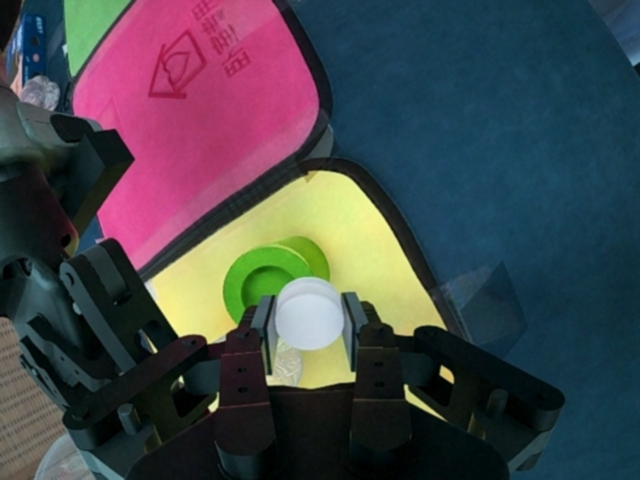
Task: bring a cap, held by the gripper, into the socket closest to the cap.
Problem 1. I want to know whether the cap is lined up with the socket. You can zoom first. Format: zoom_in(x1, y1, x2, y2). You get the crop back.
zoom_in(180, 190, 370, 380)
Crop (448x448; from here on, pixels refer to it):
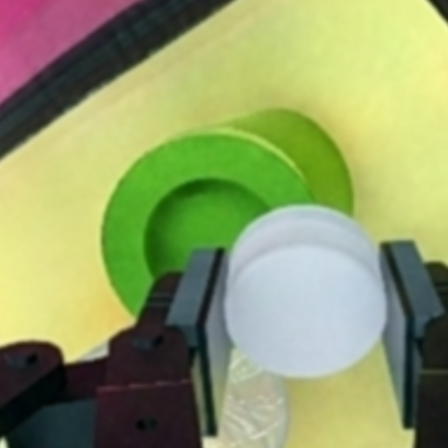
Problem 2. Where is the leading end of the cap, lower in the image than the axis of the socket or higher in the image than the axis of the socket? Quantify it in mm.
Higher, 0.4 mm
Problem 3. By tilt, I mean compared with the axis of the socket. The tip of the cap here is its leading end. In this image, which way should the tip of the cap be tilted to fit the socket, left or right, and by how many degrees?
Left, 3 degrees
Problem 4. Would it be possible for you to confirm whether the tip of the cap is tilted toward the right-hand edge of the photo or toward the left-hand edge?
It is tilted toward the right-hand edge.
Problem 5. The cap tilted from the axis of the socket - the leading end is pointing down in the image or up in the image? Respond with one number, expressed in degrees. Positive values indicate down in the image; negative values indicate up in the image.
-15
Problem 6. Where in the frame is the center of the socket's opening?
(212, 246)
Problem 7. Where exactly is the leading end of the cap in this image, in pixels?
(304, 272)
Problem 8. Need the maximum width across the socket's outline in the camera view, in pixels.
139 px
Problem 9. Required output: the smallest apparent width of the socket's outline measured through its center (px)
133 px
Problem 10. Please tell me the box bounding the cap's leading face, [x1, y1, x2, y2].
[228, 204, 379, 333]
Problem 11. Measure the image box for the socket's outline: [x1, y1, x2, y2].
[143, 177, 281, 311]
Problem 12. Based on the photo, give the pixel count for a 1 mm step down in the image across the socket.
4.0
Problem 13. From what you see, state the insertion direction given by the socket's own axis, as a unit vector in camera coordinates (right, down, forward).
[-0.11, -0.08, 0.99]
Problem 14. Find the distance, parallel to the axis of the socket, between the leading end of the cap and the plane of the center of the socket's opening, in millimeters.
Can't tell exactly when looking along the axis: roughly 11 to 31 mm. A look from the side would settle it.
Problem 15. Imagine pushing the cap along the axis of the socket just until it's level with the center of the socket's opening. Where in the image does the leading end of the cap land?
(295, 243)
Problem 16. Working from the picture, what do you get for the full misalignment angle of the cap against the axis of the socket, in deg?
16°
